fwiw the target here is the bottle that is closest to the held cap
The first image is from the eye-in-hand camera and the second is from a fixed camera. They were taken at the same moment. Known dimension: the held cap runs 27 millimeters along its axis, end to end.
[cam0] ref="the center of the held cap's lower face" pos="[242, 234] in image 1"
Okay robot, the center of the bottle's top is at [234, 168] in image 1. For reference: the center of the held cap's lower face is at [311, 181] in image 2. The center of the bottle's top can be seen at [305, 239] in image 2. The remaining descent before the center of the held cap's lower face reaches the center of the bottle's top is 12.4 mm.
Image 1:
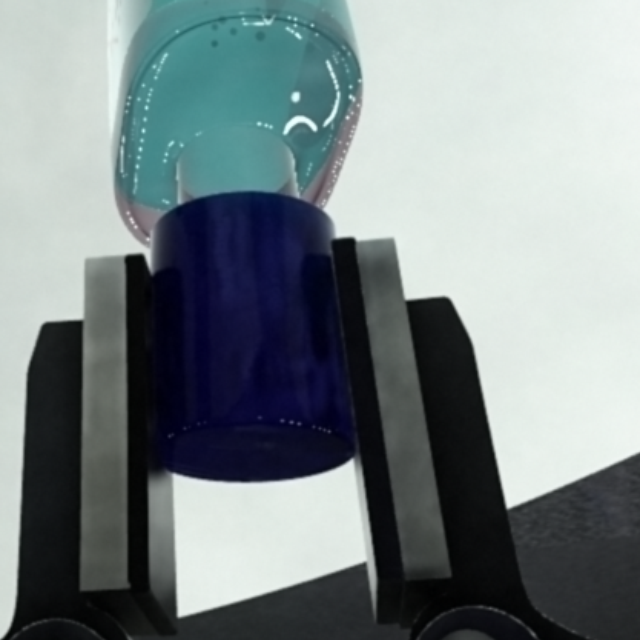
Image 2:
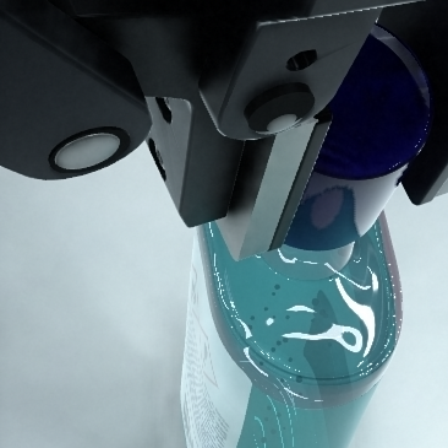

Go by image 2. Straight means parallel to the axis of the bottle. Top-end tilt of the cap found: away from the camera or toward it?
The top end is tilted 11° toward the camera.
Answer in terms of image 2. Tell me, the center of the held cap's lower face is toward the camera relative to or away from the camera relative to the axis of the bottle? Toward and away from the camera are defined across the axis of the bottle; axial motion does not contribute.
away
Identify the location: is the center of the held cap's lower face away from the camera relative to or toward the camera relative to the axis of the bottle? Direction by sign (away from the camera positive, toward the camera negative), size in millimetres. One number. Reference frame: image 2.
2
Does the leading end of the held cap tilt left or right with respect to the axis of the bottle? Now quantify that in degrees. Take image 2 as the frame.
4 deg left
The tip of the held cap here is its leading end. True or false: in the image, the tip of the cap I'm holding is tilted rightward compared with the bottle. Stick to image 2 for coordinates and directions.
False
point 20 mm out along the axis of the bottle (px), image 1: [247, 297]
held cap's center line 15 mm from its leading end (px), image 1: [247, 352]
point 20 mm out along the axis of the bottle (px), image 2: [323, 163]
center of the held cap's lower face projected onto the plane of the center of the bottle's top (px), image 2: [300, 227]
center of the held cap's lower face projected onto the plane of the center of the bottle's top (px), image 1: [234, 156]
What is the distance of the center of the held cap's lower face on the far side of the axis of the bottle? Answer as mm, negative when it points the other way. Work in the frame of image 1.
-2
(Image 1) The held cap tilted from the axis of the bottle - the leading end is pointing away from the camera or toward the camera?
toward
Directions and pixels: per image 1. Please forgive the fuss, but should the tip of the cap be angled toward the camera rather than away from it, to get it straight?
No
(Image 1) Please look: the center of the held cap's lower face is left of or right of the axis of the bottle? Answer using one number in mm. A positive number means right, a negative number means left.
0
